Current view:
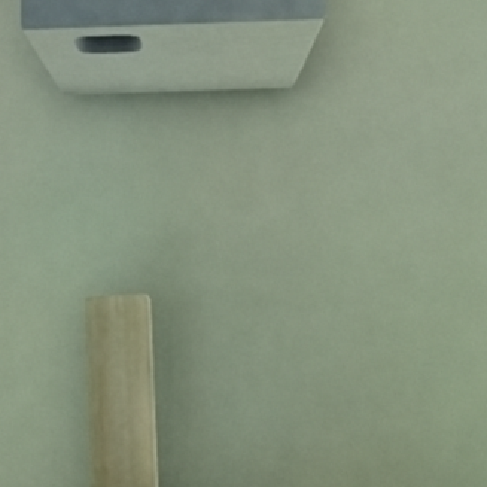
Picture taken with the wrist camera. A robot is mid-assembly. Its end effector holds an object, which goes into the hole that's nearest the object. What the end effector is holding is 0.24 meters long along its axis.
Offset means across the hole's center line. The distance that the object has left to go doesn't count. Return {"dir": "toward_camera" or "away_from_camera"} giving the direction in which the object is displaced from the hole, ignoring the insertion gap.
{"dir": "toward_camera"}
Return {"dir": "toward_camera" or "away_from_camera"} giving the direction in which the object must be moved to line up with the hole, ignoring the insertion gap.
{"dir": "away_from_camera"}
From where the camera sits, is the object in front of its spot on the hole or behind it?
in front
